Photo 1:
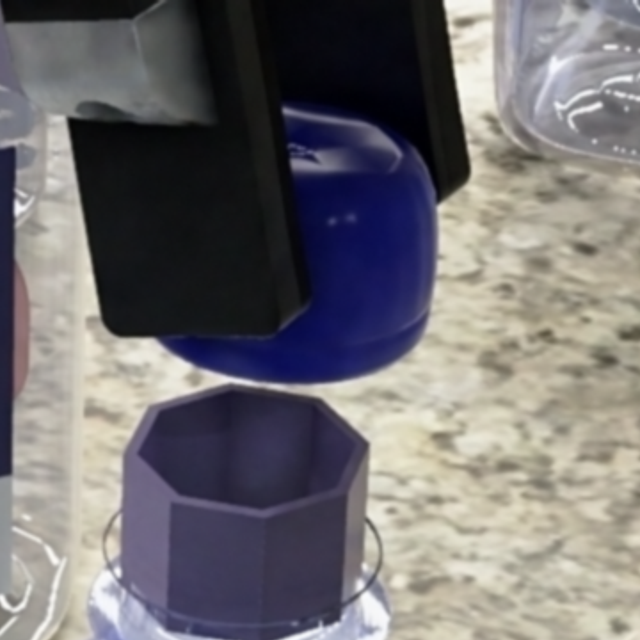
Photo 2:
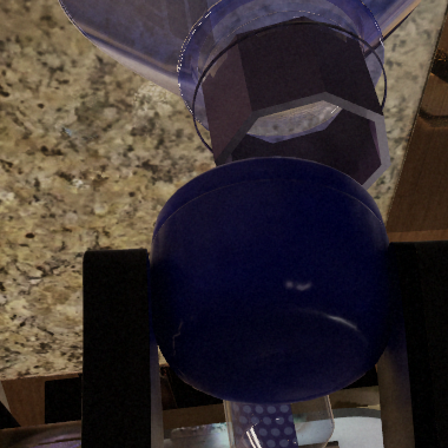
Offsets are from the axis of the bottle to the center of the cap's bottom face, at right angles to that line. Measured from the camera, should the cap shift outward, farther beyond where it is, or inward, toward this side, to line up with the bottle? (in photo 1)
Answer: Inward
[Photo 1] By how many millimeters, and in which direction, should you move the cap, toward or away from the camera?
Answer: 7 mm toward the camera
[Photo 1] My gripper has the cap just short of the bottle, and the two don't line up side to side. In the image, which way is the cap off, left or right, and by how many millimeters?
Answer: Right, 3 mm
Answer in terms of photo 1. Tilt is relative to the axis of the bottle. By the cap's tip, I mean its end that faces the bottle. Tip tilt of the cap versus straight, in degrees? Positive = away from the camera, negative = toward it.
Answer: -6°
